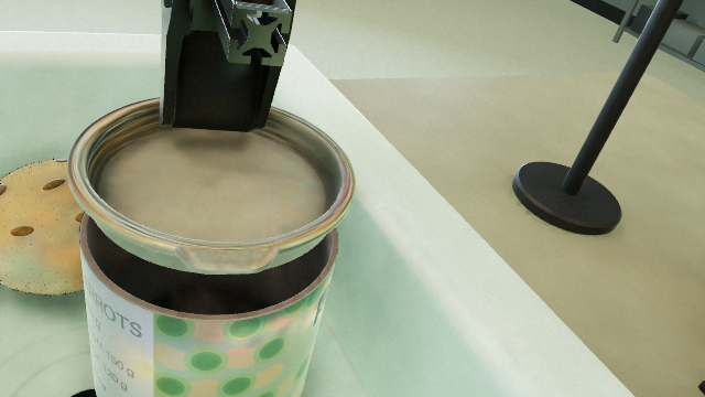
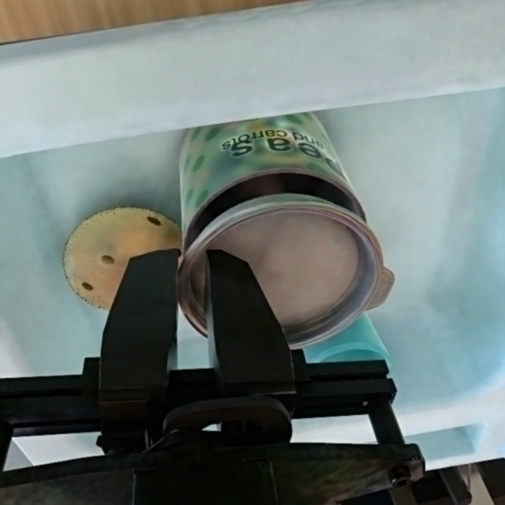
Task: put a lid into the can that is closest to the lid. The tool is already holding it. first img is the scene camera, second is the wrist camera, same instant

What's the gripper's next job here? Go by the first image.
Shift the lid 1.3 mm toward the viewer. Then slide it straight in.
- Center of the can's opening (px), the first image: (216, 224)
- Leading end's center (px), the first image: (218, 190)
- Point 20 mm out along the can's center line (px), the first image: (222, 158)
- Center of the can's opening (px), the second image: (276, 248)
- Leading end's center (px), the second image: (277, 267)
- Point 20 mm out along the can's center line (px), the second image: (286, 289)
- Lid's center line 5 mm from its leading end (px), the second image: (279, 278)
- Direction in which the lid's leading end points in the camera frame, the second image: [-0.12, -0.65, 0.75]
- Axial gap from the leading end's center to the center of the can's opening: 9.8 mm
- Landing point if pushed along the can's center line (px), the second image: (272, 248)
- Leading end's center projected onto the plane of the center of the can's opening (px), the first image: (215, 221)
